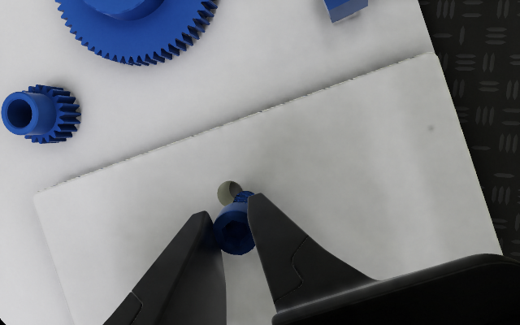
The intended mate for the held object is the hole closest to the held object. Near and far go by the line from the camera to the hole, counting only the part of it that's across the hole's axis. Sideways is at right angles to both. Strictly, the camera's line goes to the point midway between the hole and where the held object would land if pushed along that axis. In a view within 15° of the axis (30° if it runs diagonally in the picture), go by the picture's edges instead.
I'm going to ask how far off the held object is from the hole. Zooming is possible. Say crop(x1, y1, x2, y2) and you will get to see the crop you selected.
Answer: crop(190, 140, 300, 250)
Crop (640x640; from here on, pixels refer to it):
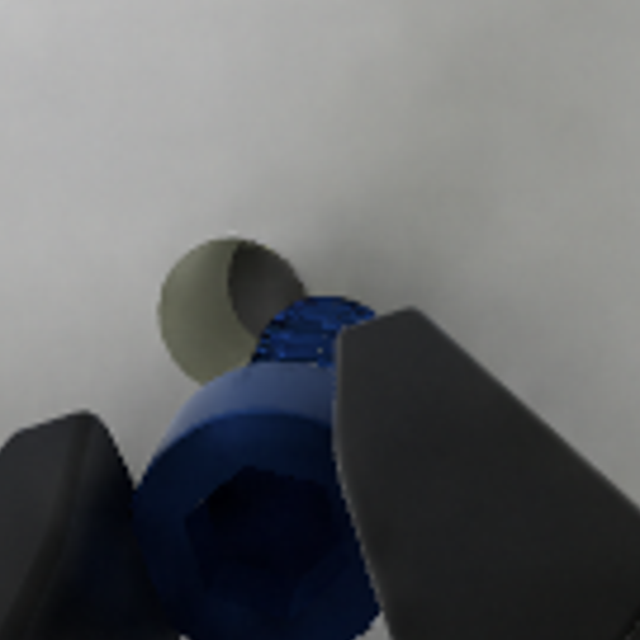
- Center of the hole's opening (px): (233,316)
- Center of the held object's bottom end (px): (329,362)
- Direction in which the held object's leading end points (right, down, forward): [0.07, -0.21, 0.97]
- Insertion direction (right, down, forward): [0.22, -0.08, 0.97]
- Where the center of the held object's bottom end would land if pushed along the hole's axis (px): (338,356)
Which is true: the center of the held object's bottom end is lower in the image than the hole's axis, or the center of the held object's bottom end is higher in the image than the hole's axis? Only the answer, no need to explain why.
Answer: Lower
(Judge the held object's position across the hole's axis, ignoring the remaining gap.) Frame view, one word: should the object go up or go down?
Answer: up
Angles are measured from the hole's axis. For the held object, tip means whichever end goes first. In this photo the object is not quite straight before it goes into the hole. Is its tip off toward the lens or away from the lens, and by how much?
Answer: Away from the lens, 3°
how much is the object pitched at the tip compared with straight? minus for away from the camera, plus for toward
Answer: -3°
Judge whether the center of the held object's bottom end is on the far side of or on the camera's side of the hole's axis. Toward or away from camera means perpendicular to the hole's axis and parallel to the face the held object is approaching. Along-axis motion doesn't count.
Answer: Camera's side
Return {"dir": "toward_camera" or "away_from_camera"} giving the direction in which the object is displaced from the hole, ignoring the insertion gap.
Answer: {"dir": "toward_camera"}
